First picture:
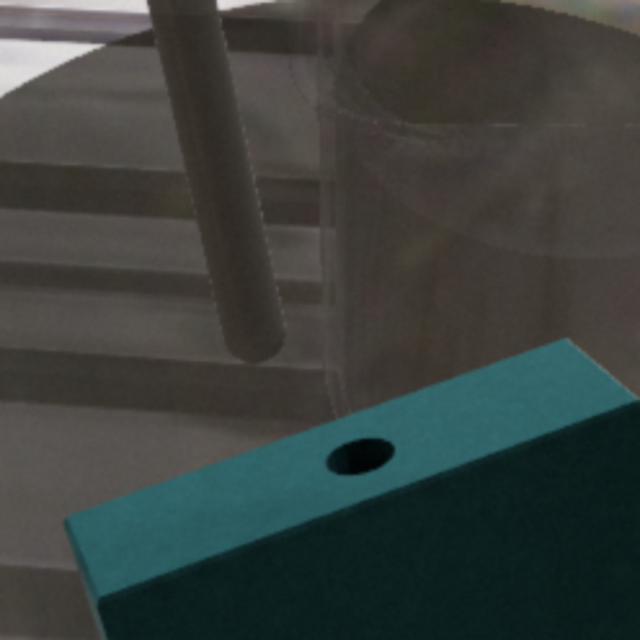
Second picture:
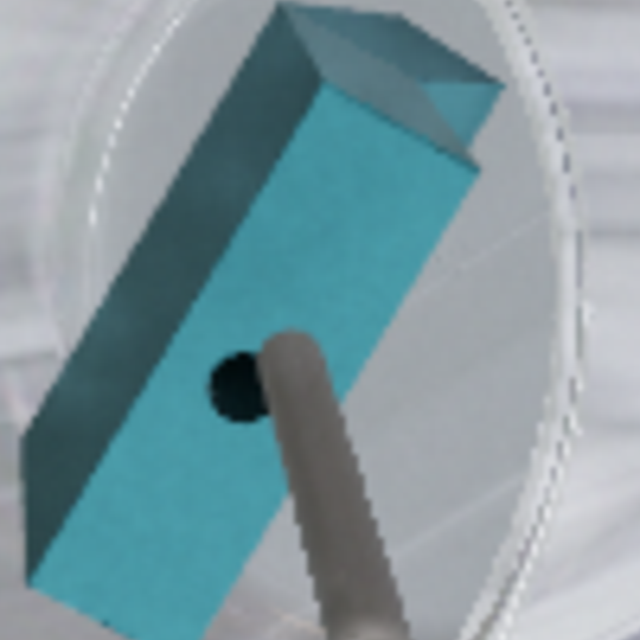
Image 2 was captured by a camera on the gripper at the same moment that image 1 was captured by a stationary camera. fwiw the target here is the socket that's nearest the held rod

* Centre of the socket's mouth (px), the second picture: (244, 387)
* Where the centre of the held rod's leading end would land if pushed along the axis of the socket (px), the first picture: (293, 484)
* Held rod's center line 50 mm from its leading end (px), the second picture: (348, 565)

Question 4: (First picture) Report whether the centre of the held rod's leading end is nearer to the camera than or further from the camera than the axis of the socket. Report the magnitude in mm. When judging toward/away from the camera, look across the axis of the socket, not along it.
Nearer, 1.8 mm

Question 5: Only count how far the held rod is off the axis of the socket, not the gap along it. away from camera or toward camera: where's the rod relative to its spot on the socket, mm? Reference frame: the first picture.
toward camera, 1.8 mm
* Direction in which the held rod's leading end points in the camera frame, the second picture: [-0.16, -0.24, 0.96]
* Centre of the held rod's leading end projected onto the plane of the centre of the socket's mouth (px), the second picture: (276, 319)

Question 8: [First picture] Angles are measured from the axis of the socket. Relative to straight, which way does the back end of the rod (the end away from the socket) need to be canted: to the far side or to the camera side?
Camera side
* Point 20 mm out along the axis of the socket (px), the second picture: (261, 448)
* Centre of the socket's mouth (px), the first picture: (360, 456)
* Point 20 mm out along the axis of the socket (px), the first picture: (308, 251)

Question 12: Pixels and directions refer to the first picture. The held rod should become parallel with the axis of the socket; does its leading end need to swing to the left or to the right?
Right

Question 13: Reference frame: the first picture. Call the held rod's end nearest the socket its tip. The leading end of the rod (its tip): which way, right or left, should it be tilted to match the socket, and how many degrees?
Right, 2°
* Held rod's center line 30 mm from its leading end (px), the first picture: (185, 17)
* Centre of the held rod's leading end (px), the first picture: (260, 360)
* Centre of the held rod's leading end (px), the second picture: (288, 353)

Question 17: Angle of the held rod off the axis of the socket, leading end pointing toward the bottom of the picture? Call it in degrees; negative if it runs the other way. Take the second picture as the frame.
-3

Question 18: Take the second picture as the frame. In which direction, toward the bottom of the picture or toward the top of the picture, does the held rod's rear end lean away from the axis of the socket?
Down
